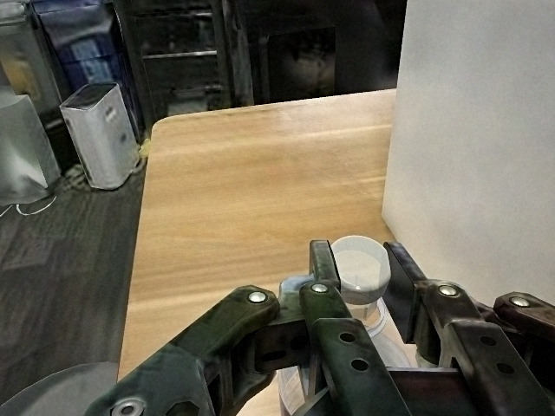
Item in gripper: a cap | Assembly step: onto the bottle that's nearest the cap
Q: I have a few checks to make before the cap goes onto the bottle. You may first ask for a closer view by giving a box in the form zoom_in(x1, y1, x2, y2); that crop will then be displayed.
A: zoom_in(310, 220, 410, 320)
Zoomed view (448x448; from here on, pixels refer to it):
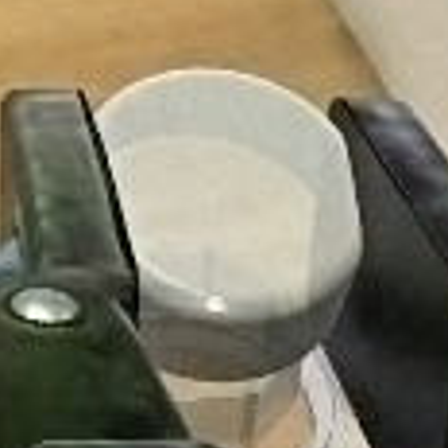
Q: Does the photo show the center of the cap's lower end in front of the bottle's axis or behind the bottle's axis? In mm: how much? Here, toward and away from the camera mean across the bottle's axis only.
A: 0 mm
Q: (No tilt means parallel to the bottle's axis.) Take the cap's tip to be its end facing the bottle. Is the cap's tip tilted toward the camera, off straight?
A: No.
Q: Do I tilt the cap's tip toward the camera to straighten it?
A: Yes.
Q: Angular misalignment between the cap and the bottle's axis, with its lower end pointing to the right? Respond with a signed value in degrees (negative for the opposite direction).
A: -6
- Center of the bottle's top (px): (192, 316)
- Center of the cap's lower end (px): (202, 252)
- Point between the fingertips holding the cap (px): (196, 186)
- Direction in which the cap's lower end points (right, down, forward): [-0.02, 0.66, 0.75]
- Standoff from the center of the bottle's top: 8 mm
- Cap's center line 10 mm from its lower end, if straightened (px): (209, 168)
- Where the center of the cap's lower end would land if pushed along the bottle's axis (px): (197, 315)
